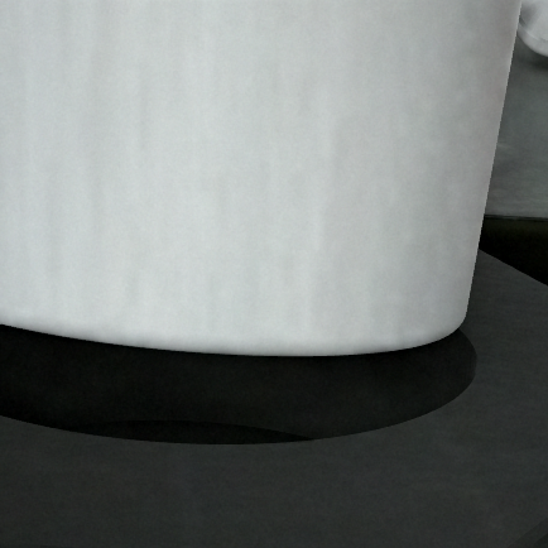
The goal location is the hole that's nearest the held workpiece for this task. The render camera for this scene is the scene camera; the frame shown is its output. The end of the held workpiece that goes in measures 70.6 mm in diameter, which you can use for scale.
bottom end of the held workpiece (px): (192, 300)
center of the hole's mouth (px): (192, 334)
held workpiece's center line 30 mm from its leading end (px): (211, 55)
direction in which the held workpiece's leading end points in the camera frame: [-0.13, 0.97, 0.20]
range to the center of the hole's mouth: 21.8 cm
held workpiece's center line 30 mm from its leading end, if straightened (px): (205, 58)
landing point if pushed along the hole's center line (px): (190, 335)
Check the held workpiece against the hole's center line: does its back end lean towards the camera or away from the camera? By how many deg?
away, 8°
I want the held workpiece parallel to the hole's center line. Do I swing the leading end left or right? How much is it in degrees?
right, 1°
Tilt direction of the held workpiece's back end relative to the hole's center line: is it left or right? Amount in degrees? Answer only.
right, 1°
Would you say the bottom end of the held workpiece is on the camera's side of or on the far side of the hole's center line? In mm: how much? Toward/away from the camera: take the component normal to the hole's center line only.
0 mm
